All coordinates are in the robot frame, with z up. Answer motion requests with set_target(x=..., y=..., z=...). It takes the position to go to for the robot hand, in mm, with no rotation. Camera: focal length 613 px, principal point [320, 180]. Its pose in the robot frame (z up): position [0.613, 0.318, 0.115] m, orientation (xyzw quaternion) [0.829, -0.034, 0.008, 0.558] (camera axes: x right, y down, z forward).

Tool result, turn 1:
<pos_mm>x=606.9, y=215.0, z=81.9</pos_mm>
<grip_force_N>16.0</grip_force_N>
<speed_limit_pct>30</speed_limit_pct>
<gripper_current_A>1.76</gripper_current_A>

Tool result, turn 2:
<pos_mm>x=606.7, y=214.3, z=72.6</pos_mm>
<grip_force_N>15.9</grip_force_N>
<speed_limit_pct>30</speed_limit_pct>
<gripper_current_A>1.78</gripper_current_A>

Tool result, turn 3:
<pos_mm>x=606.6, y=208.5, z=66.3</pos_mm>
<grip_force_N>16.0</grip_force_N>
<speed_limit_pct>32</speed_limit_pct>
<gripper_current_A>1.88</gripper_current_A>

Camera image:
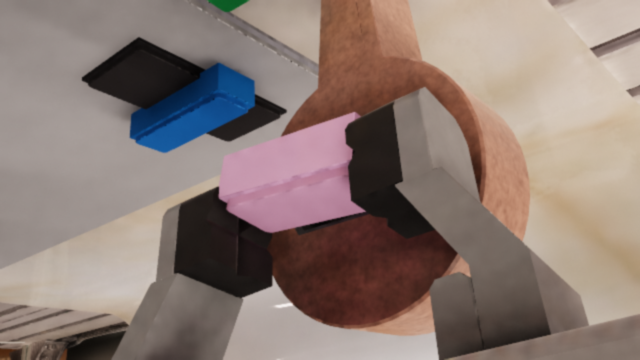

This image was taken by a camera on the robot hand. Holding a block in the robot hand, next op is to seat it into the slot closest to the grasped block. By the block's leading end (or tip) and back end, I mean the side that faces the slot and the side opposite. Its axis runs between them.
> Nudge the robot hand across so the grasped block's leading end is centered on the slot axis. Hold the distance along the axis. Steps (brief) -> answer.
Now at x=606.6, y=208.5, z=66.3
Move by x=-0.3, y=-0.3, z=-5.0
x: 606.6 - 0.3 = 606.3
y: 208.5 - 0.3 = 208.2
z: 66.3 - 5.0 = 61.3
Answer: set_target(x=606.3, y=208.2, z=61.3)
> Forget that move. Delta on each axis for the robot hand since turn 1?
x=-0.3, y=-6.5, z=-15.6
